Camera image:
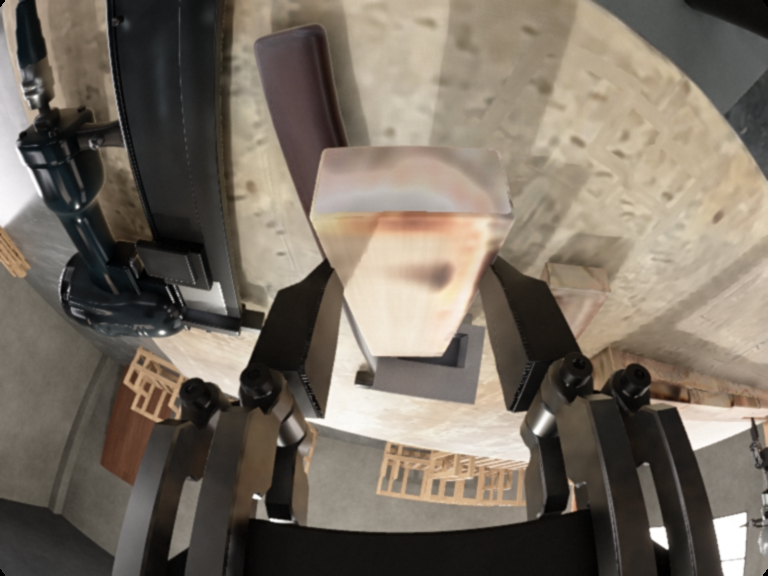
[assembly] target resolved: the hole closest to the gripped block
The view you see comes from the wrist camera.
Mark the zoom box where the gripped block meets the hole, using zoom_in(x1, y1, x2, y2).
zoom_in(270, 200, 550, 480)
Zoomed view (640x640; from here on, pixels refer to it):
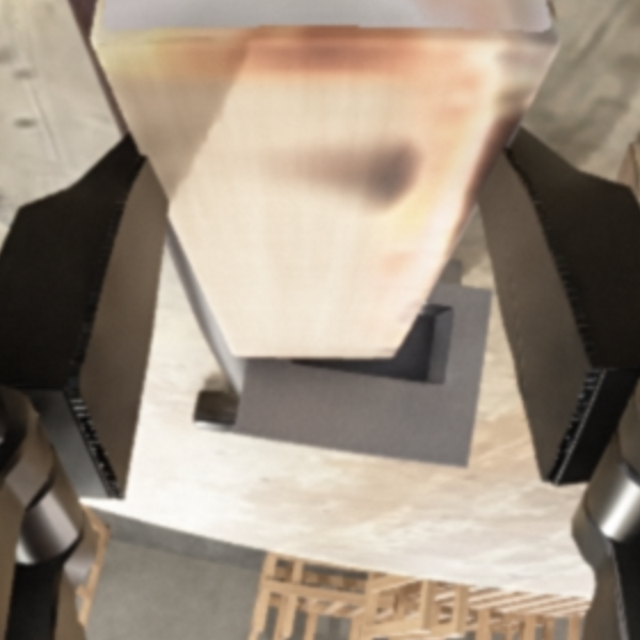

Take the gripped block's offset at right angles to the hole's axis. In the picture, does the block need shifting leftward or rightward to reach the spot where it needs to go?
It needs shifting rightward.

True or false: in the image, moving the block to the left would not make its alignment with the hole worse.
False

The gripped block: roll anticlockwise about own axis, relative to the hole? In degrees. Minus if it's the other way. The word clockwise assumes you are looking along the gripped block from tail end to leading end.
9

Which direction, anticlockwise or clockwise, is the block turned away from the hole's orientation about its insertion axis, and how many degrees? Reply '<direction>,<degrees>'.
anticlockwise,9

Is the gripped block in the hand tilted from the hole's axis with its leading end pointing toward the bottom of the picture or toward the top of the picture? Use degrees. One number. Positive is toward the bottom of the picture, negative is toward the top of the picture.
10

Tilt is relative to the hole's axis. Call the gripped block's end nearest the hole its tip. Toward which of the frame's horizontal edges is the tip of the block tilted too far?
Toward the bottom edge

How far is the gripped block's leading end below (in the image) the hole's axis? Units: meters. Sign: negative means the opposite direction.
-0.0048

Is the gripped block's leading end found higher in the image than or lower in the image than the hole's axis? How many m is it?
higher, 0.0048 m

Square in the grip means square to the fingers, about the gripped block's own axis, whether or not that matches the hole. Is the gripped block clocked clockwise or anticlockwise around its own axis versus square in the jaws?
clockwise

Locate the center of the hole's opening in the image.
(372, 335)

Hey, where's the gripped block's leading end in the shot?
(313, 319)

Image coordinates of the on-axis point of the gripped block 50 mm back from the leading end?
(315, 267)

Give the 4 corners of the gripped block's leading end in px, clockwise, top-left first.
(235, 280), (392, 281), (394, 358), (232, 356)

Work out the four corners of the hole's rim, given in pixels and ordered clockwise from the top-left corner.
(300, 284), (455, 306), (444, 385), (287, 362)

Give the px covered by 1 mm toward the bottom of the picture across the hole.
3.3

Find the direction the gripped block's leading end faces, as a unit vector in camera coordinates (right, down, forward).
[0.06, 0.39, 0.92]

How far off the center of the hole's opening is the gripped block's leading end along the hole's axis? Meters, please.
Hard to tell when looking along the axis: roughly 0.0000 to 0.0170 m. A side view would settle it.

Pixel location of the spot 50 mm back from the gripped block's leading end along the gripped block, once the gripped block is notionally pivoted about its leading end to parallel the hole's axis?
(313, 304)

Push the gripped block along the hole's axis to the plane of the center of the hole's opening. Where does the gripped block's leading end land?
(313, 320)
